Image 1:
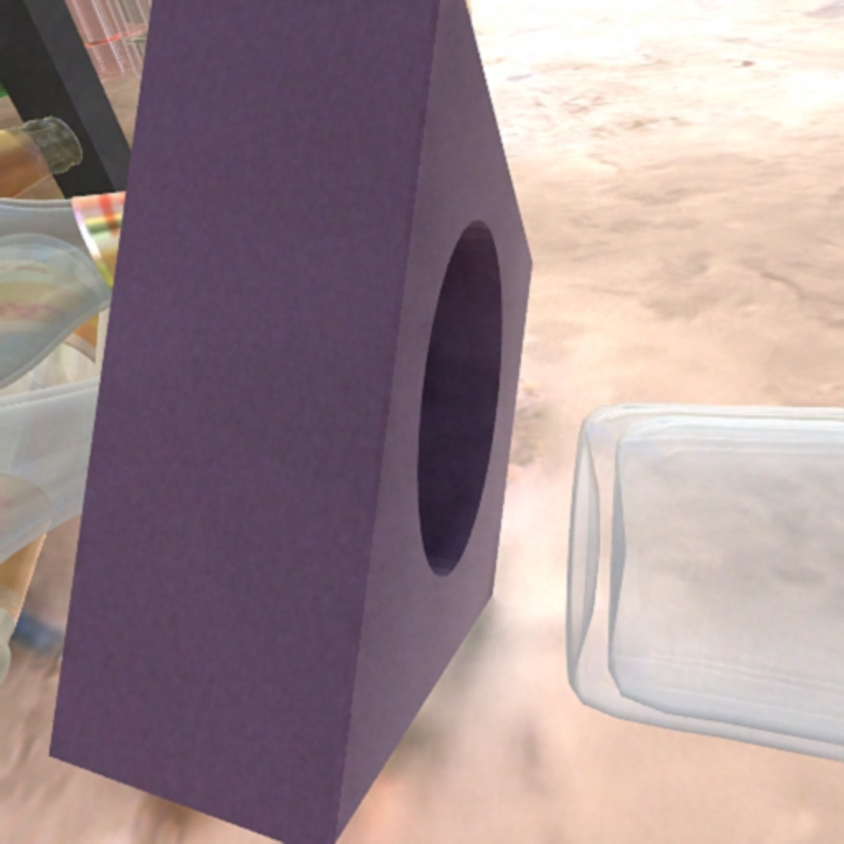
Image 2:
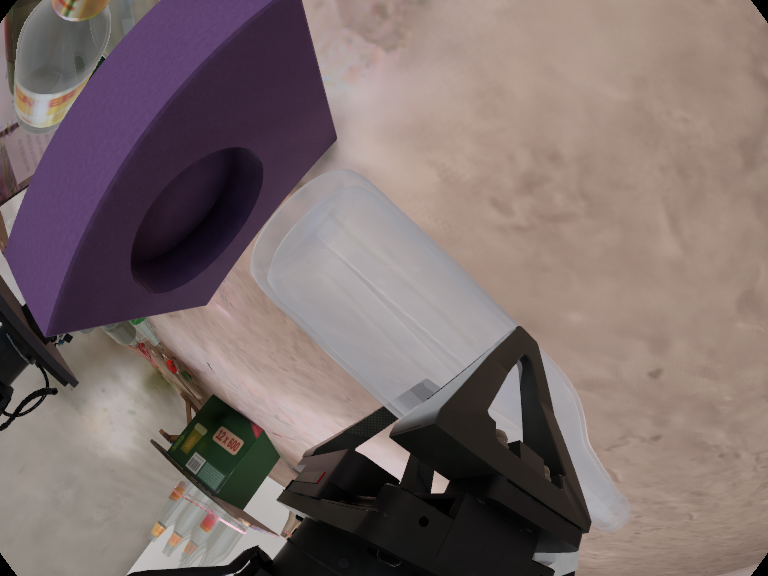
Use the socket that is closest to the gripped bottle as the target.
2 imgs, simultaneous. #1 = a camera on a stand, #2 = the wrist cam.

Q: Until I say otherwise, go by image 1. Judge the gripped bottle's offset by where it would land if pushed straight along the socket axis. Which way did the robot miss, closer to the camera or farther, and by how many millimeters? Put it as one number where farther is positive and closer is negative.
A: +28.3 mm
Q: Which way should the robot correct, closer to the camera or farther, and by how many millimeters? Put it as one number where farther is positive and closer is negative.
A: -28.3 mm
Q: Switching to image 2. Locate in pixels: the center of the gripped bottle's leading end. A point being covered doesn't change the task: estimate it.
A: x=302, y=222
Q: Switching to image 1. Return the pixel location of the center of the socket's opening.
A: x=470, y=402
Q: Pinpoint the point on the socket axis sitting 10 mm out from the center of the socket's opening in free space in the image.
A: x=517, y=407
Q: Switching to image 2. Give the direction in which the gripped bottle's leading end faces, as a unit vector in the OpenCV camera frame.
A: [-0.72, -0.69, 0.02]
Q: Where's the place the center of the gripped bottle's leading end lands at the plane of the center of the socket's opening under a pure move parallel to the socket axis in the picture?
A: x=264, y=191
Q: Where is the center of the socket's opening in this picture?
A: x=202, y=225
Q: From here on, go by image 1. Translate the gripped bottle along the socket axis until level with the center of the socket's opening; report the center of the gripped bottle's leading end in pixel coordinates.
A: x=476, y=529
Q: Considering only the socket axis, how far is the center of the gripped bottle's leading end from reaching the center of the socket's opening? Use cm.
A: 2.58 cm
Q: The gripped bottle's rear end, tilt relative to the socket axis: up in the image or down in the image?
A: up
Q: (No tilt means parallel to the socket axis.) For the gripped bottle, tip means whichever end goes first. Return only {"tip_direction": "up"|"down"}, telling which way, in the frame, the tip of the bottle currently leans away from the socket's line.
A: {"tip_direction": "down"}
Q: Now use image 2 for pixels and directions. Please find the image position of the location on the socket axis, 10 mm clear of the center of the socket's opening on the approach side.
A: x=217, y=239
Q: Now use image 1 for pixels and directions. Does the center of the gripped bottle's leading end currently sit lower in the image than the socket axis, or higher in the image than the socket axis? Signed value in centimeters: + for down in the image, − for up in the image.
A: +2.92
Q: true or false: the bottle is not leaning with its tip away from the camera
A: false
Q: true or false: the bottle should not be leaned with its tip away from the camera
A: true
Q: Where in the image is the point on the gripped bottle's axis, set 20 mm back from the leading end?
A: x=668, y=556
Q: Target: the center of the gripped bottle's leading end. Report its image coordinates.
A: x=579, y=546
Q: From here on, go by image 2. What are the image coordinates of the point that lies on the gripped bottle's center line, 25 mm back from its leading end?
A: x=338, y=257
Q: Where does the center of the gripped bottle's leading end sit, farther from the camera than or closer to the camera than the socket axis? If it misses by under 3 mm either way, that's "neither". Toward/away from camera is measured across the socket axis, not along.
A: farther
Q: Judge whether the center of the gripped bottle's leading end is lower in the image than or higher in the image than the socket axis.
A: higher
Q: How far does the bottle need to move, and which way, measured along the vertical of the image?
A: 30.0 mm toward the bottom
